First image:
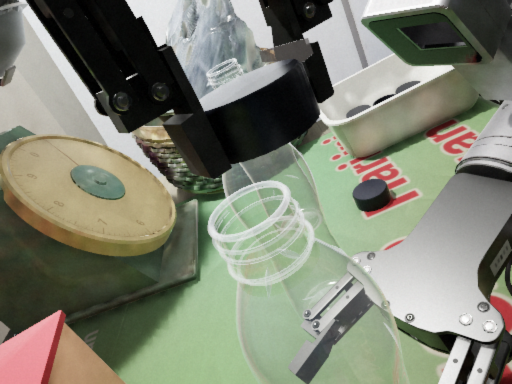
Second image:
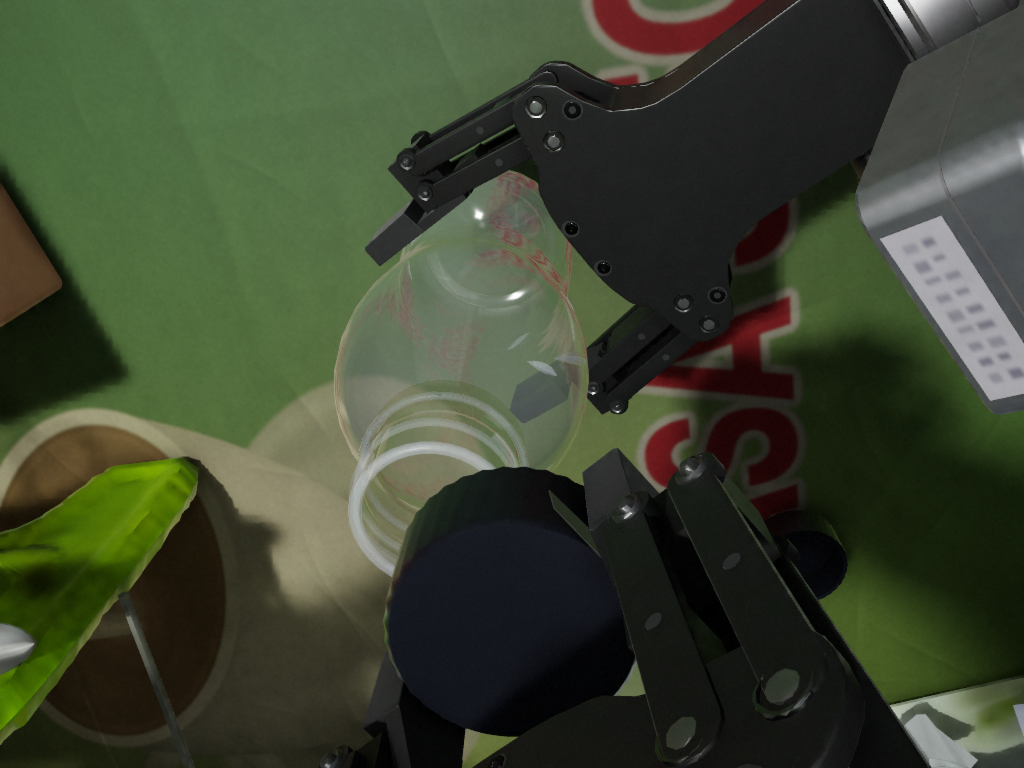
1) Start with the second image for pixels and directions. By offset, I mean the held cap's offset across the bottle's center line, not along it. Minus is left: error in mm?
16.4 mm
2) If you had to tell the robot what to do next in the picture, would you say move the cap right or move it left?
I'd say move it left.
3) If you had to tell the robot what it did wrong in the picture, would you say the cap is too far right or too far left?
I'd say it's too far right.
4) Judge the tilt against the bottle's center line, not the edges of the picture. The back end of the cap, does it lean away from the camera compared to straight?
No
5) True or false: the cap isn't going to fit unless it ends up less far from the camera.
False
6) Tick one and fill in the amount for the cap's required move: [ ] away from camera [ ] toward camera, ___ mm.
Away from camera, 6.6 mm
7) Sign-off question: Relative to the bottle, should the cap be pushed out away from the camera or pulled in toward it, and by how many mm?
Out away from the camera, 6.6 mm
